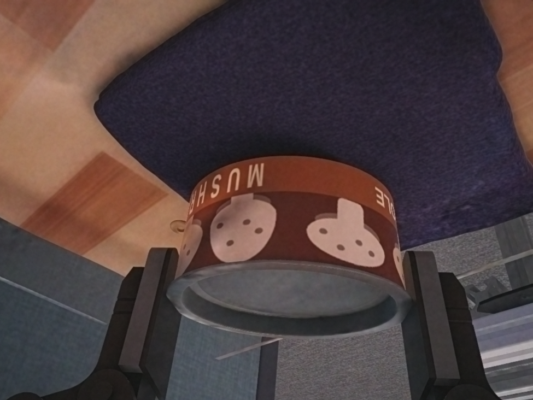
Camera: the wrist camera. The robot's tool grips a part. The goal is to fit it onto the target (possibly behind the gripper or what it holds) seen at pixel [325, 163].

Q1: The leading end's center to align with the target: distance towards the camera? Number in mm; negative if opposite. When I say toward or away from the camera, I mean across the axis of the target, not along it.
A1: 12

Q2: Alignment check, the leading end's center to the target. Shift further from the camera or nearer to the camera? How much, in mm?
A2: nearer, 12 mm

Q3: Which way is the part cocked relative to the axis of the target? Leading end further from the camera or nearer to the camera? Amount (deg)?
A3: nearer, 12 deg
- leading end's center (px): [290, 211]
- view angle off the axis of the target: 45 deg
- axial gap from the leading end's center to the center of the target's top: 9 mm
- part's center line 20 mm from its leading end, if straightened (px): [287, 266]
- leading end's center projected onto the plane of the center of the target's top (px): [291, 190]
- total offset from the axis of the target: 16 mm
